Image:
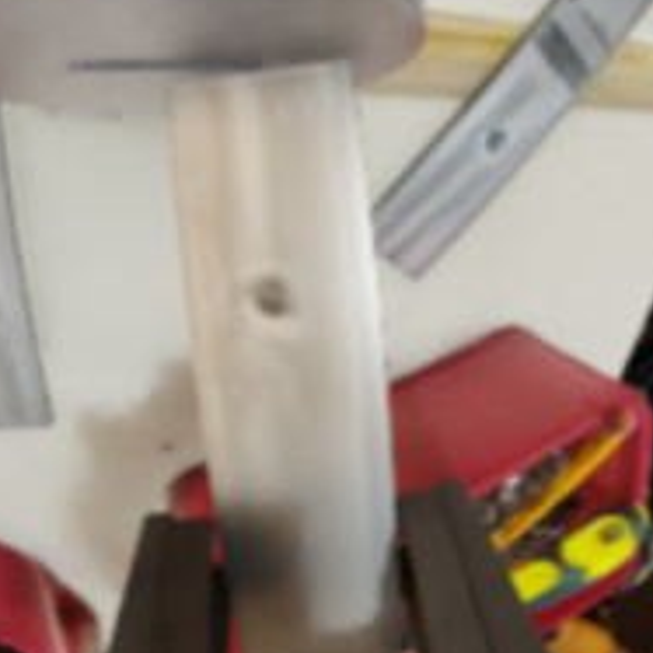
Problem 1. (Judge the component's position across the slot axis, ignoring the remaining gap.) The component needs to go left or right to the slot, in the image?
Left

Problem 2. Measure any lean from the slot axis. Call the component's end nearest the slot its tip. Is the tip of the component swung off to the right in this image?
No.
